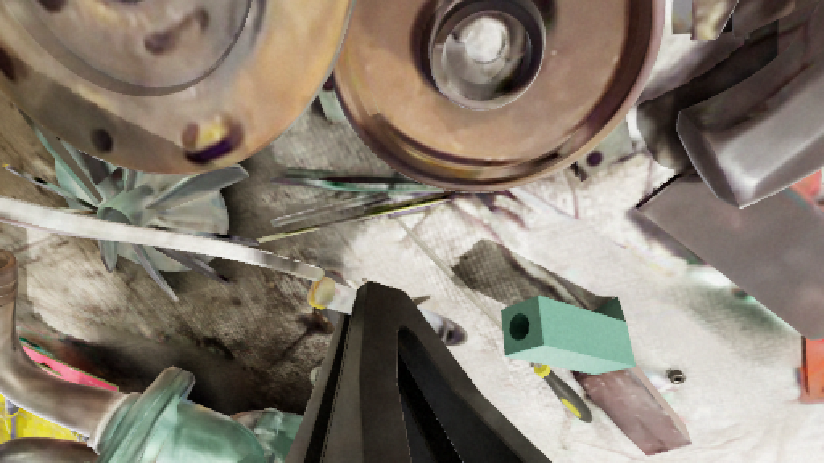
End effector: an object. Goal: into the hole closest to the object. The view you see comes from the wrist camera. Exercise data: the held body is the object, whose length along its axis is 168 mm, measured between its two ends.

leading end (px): [464, 337]
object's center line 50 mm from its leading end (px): [330, 297]
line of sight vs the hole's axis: 45°
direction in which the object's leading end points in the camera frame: [0.76, 0.34, 0.56]
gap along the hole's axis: 34.9 mm
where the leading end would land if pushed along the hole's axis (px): [539, 354]
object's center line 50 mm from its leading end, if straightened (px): [319, 306]
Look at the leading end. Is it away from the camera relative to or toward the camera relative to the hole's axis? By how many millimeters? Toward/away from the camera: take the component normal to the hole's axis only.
toward, 12.1 mm
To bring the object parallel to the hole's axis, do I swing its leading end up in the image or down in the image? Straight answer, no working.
up
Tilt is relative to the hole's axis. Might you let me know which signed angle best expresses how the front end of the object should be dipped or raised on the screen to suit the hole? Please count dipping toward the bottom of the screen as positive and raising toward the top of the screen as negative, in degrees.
-4°
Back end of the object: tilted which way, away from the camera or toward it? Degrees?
Toward the camera, 5°
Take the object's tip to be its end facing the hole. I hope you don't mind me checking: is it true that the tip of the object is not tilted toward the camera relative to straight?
Yes
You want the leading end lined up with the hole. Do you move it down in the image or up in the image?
up
